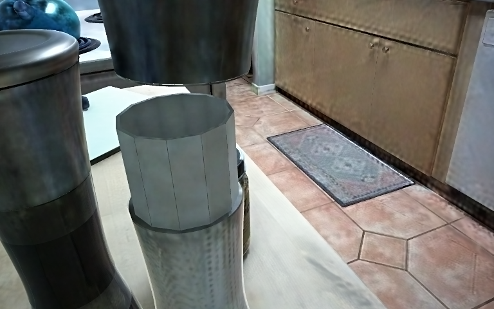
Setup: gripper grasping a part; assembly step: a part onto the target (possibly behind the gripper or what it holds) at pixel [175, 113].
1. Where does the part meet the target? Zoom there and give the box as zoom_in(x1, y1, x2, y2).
zoom_in(30, 0, 300, 270)
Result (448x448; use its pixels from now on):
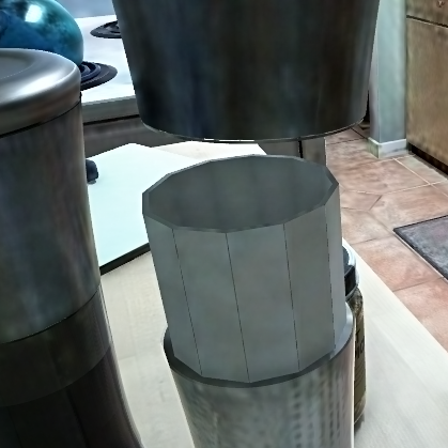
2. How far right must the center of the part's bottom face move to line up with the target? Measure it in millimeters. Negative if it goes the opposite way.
-5
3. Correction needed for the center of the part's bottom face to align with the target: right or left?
left
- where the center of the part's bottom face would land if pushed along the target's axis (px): (263, 173)
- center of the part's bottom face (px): (256, 113)
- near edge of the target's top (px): (244, 231)
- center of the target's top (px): (240, 188)
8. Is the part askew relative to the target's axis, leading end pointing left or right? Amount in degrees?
left, 4 degrees
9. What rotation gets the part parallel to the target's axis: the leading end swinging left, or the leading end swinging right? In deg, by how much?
right, 4 degrees
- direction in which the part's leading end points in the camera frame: [-0.02, 0.90, 0.44]
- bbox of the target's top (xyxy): [141, 154, 337, 232]
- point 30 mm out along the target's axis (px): (221, 47)
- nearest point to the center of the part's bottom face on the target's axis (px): (231, 125)
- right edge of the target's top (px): (337, 177)
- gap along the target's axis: 14 mm
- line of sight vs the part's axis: 77 degrees
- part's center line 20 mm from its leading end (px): (250, 17)
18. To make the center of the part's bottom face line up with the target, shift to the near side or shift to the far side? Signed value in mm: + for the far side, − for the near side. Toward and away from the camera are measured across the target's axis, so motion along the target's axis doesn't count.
-7
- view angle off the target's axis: 68 degrees
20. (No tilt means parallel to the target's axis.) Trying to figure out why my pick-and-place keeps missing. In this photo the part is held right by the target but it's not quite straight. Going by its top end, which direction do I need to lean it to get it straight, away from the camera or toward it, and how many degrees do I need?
Toward the camera, 3°
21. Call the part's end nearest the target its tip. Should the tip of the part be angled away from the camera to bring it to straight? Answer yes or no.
yes
